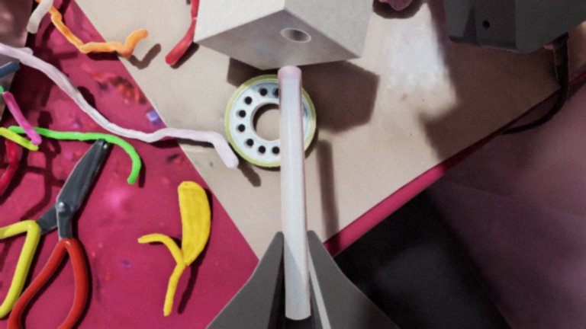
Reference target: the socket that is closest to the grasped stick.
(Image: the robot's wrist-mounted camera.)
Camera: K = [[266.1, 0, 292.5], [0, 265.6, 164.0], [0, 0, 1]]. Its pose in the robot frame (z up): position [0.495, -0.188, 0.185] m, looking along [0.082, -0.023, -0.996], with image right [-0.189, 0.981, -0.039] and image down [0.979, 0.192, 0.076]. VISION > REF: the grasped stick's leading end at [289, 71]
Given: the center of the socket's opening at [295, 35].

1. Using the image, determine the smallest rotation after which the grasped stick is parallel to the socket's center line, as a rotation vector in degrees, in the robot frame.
[0, 14, -13]
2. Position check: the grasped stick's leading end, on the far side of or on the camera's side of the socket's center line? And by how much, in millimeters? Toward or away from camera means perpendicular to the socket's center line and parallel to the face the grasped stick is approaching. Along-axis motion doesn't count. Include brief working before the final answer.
Leading end at [289, 71], socket at [295, 35]
Gap along the axis ≈ 13.7 mm
Pushed straight in, it lands at [295, 39]
Its miss has a component of 3.9 px away from the camera
Scale that way ≈ 0.92 px/mm
Offset = 3.9 / 0.92 = 4.2 mm
Final answer: Far side, 4.2 mm
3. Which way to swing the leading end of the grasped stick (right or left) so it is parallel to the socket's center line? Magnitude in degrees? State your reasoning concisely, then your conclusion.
Leading end at [289, 71]
50 mm back along its center line: [293, 187]
If it were straight, that would be at [268, 184]
The difference has a component of 23.6 px right
At about 2.35 px/mm, that's 23.6 / 2.35 = 10.0 mm
Its tail end leans asin(10.0 / 50) = 12° that way, so its leading end points left
Final answer: Right, 12 degrees
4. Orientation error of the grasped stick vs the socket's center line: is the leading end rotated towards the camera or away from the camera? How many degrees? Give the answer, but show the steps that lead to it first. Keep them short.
If it were straight, the grasped stick would be seen about 76° from end-on
It's seen about 61° from end-on
Its tail end leans 76 - 61 = 15° towards the camera, so its leading end points away from the camera
Final answer: Away, 15 degrees
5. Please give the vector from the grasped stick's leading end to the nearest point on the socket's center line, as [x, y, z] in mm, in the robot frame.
[0.0, 0.2, 4.3]
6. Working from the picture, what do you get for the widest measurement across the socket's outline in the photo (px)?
28 px
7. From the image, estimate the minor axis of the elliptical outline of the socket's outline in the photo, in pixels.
11 px
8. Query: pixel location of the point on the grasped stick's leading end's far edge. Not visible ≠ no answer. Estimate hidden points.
[289, 77]
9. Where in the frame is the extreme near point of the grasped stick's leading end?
[290, 65]
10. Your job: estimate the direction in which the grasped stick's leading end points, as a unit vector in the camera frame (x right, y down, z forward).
[-0.03, -0.99, 0.16]
